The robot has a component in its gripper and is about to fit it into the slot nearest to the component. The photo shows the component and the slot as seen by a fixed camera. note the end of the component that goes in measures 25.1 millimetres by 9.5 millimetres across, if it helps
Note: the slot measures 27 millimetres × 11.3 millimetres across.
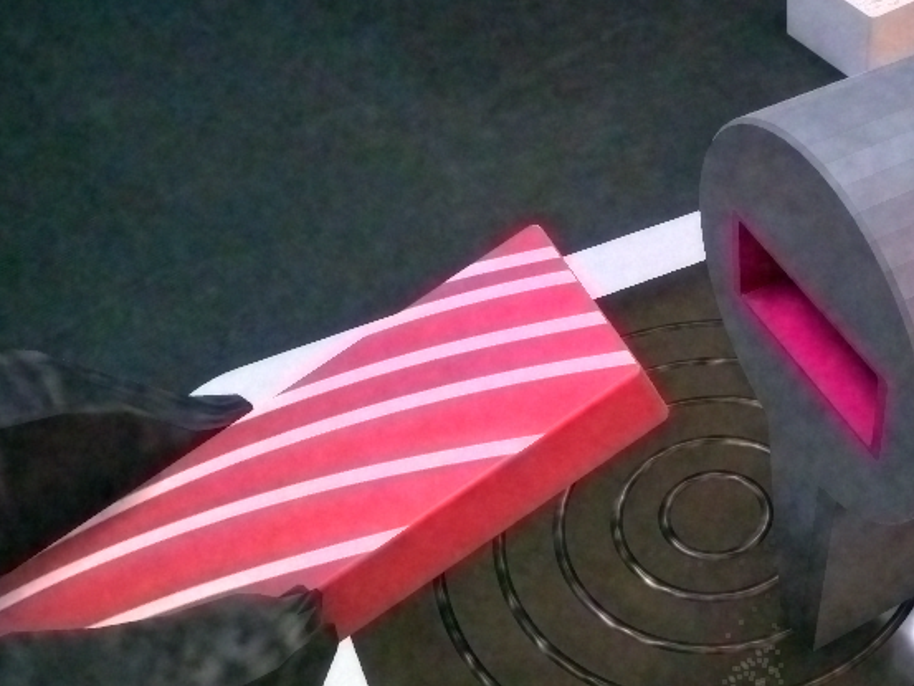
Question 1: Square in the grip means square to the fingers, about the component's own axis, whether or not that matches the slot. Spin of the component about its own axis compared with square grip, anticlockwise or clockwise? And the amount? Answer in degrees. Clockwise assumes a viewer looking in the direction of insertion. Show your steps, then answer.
Across its leading end, its midline runs from [553, 245] to [662, 391]
Square in the fingers, that would run from [555, 249] to [660, 387]
So it's rolled about 3° clockwise
=> Clockwise, 3°

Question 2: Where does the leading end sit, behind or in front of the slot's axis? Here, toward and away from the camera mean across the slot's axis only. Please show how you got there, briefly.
Leading end at [605, 314], slot at [803, 332]
Gap along the axis ≈ 17.5 mm
Pushed straight in, it lands at [746, 256]
Its miss has a component of 22.9 px away from the viewer
Scale that way ≈ 3.48 px/mm
Offset = 22.9 / 3.48 = 6.6 mm
=> Behind

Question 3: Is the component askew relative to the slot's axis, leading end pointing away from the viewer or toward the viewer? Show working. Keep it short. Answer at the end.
If it were straight, the component would be seen about 75° from end-on
It's seen about 87° from end-on
Its back end leans 87 - 75 = 12° away from the viewer, so its leading end points toward the viewer
=> Toward

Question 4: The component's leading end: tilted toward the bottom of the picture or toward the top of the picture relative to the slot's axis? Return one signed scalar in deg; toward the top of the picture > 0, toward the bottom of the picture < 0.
11
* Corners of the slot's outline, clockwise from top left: [738, 219], [878, 377], [870, 449], [740, 294]
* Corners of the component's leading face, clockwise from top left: [536, 218], [647, 366], [676, 414], [569, 271]
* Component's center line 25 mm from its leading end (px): [406, 449]
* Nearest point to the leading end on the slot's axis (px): [659, 396]
